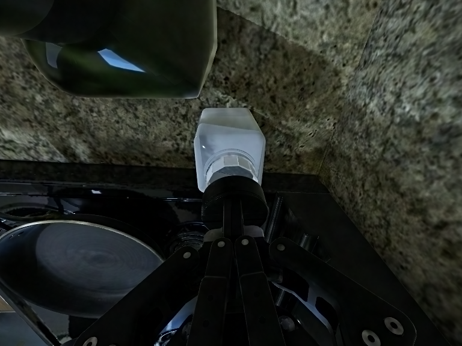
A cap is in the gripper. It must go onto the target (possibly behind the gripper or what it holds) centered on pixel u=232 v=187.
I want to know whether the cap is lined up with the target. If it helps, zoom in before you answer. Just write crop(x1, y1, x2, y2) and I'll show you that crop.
crop(160, 140, 260, 240)
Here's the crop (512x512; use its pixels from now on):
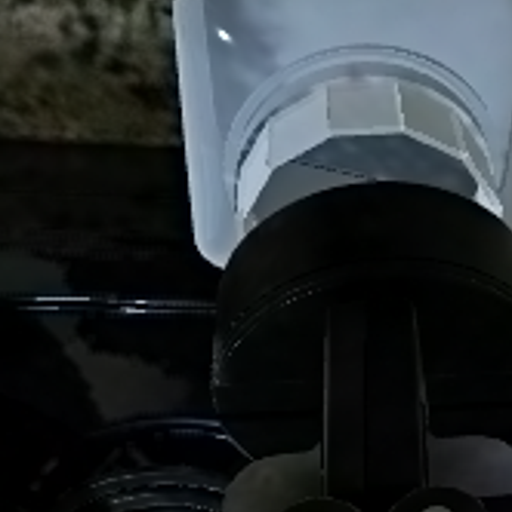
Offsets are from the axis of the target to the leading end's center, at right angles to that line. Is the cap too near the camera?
No
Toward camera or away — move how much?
5.0 mm toward the camera.
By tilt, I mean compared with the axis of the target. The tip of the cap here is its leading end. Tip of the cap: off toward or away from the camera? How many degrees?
Toward, 8.1°
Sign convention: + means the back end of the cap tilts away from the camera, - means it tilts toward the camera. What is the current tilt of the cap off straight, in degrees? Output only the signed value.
+8.1
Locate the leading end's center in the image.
[375, 298]
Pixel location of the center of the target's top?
[369, 241]
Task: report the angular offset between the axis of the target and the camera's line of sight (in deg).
35.6°
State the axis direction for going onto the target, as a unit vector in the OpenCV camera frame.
[-0.06, -0.52, 0.85]
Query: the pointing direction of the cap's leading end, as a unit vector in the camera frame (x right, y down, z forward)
[-0.07, -0.63, 0.77]
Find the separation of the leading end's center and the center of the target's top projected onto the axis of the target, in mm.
10.3 mm
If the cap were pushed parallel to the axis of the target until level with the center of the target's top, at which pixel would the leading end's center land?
[371, 263]
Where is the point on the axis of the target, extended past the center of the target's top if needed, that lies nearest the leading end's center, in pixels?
[373, 276]
